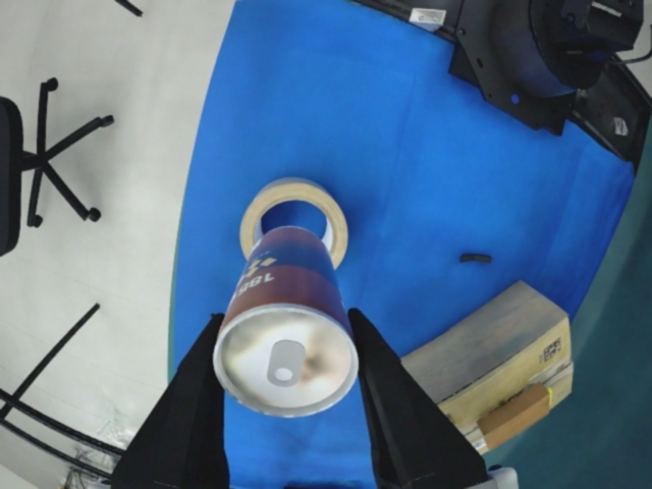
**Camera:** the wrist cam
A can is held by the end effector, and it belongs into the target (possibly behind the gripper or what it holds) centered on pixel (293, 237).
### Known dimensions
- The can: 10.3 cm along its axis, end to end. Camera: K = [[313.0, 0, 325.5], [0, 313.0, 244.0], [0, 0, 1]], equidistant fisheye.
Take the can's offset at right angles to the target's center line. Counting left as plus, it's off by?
1.6 mm
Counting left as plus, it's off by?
1.6 mm
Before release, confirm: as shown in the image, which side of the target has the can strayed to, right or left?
Left
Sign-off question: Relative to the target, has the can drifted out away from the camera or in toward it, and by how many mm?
In toward the camera, 16.2 mm
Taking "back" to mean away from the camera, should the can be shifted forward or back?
back
